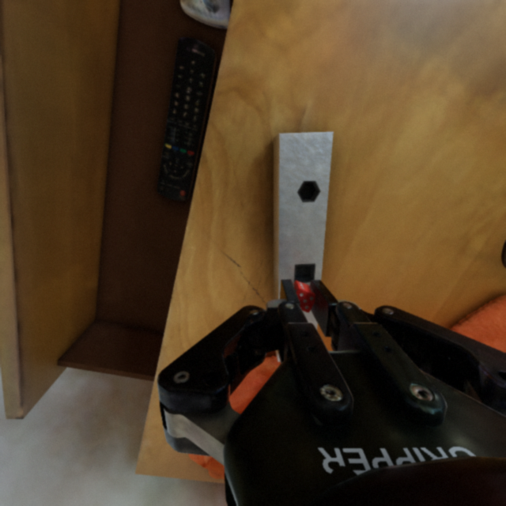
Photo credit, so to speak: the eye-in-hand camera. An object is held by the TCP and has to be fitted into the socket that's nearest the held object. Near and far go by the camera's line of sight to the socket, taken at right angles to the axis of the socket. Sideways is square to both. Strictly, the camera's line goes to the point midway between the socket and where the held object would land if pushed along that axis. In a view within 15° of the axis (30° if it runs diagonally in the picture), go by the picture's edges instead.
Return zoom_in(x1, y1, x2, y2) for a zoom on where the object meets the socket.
zoom_in(230, 230, 330, 330)
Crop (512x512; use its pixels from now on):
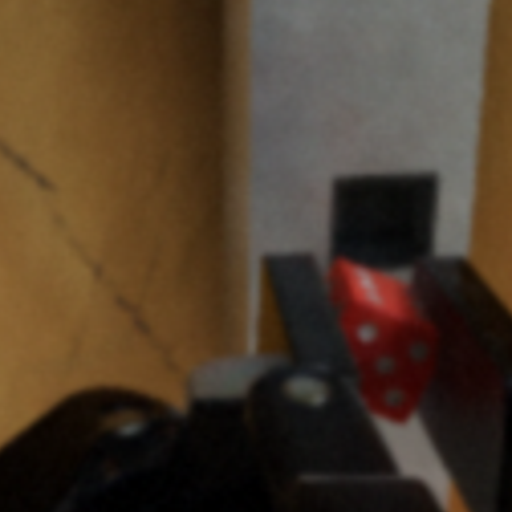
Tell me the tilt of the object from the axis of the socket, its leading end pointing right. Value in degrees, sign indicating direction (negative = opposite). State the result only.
1
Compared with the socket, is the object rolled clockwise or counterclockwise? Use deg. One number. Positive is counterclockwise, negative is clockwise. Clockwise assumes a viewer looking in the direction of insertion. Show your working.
Across its leading end, its midline runs from [338, 357] to [382, 273]
Matched to the socket, that would run from [358, 360] to [361, 269]
So it's rolled about 25° clockwise
Final answer: -25
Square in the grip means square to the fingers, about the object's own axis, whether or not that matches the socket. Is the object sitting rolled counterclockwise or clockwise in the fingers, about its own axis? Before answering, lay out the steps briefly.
Across its leading end, its midline runs from [338, 357] to [382, 273]
Square in the fingers, that would run from [357, 360] to [363, 269]
So it's rolled about 22° clockwise
Final answer: Clockwise
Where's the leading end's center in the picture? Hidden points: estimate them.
[360, 315]
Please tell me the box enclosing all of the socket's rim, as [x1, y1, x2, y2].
[333, 176, 435, 269]
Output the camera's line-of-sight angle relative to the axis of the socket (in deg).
30 degrees
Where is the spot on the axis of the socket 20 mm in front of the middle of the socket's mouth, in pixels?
[421, 286]
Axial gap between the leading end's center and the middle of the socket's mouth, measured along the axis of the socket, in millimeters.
20.2 mm
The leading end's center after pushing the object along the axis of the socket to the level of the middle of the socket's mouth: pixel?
[328, 249]
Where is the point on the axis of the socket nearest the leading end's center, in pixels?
[421, 287]
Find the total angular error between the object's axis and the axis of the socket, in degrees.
5 degrees
